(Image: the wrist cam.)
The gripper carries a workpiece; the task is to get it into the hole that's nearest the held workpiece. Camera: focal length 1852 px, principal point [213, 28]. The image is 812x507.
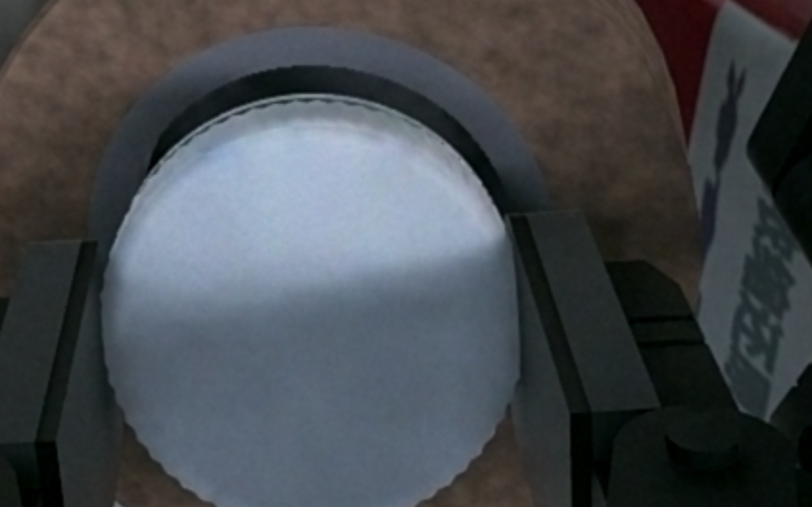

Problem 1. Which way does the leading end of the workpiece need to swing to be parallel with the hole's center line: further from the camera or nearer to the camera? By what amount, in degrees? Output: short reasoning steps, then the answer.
If it were straight, the workpiece would be seen about 25° from end-on
It's seen about 15° from end-on
Its tail end leans 25 - 15 = 10° nearer to the camera, so its leading end points further from the camera
Answer: nearer, 10 degrees
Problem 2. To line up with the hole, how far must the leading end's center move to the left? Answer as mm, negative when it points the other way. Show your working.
Leading end at [312, 291], hole at [319, 255]
Gap along the axis ≈ 9.0 mm
Pushed straight in, it lands at [324, 255]
Its miss has a component of 4.9 px to the right
Scale that way ≈ 10.03 px/mm
Offset = 4.9 / 10.03 = 0.5 mm
Answer: 0.5
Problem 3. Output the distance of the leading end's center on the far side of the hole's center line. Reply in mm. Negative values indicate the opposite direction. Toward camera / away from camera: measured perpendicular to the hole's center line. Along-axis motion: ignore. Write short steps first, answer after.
Leading end at [312, 291], hole at [319, 255]
Gap along the axis ≈ 9.0 mm
Pushed straight in, it lands at [324, 255]
Its miss has a component of 1.9 px nearer to the camera
Scale that way ≈ 9.19 px/mm
Offset = 1.9 / 9.19 = 0.2 mm
Answer: -0.2
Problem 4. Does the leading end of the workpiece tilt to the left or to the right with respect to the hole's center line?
left
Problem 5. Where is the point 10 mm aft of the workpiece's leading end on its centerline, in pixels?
[313, 320]
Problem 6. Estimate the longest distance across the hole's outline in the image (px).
397 px
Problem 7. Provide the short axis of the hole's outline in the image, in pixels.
364 px
